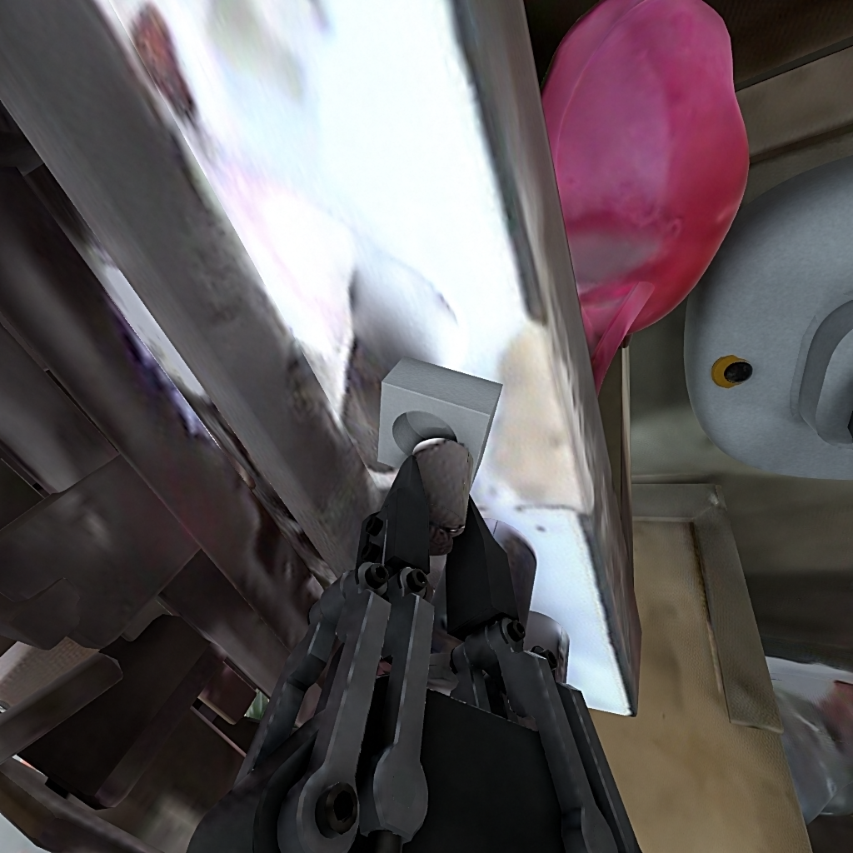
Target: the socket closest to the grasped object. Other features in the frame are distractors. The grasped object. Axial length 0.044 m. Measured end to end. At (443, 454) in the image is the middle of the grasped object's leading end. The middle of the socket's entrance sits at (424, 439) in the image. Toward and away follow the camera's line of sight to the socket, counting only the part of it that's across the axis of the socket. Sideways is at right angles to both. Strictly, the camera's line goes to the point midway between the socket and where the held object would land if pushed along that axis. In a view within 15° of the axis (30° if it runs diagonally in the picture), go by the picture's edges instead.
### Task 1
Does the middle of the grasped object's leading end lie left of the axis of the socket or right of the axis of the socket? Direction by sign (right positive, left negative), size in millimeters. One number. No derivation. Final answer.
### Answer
11
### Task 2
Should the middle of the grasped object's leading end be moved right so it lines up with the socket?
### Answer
no
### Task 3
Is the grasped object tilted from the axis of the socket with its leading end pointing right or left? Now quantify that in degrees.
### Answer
left, 12°
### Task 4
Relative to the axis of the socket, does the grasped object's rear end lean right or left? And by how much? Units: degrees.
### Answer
right, 12°
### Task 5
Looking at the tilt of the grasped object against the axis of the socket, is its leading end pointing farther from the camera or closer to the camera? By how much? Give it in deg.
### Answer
closer, 7°
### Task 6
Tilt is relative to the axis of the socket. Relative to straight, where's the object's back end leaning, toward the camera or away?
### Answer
It's leaning away from the camera.
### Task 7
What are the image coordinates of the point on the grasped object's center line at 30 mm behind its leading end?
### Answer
(430, 514)
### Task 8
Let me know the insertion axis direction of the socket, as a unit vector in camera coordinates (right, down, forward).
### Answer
[0.34, -0.57, 0.75]
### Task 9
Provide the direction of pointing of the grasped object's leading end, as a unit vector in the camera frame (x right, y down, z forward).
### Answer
[0.19, -0.72, 0.66]
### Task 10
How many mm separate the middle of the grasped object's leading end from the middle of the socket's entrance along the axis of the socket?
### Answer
5 mm
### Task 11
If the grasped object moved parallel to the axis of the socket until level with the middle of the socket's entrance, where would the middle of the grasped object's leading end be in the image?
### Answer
(447, 447)
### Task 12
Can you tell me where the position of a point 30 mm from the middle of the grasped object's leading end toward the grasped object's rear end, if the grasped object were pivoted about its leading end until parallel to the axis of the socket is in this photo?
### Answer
(419, 503)
